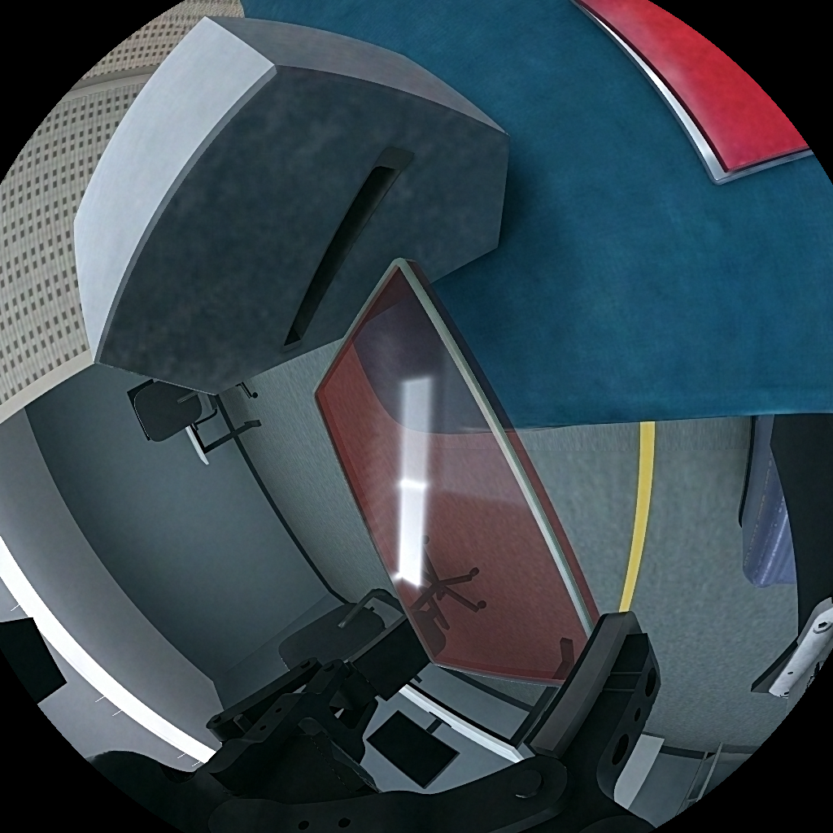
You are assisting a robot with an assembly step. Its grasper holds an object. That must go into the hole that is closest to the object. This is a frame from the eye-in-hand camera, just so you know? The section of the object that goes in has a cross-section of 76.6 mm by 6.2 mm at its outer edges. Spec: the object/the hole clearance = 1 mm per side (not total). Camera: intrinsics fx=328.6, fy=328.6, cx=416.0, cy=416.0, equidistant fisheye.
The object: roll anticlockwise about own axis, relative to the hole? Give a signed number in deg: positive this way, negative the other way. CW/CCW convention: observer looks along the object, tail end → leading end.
-3.2

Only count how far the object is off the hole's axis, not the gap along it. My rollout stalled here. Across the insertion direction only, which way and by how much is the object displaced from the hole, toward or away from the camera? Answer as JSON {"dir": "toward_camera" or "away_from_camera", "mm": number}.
{"dir": "away_from_camera", "mm": 20}

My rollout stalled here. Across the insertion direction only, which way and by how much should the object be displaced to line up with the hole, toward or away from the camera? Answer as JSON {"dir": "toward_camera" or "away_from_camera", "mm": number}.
{"dir": "toward_camera", "mm": 20}

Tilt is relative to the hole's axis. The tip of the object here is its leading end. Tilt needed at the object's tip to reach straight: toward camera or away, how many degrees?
Toward, 14.1°

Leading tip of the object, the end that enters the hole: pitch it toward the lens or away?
Toward the lens

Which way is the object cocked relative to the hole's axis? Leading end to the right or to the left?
Right

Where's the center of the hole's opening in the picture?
(324, 276)

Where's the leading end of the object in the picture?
(348, 337)

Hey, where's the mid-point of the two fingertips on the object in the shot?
(511, 626)

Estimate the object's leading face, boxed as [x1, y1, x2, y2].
[310, 253, 411, 391]

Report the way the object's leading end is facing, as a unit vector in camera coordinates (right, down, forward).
[-0.42, -0.88, 0.21]

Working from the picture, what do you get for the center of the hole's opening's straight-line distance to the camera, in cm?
9.9 cm

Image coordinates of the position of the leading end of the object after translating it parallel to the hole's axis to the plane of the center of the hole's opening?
(327, 304)
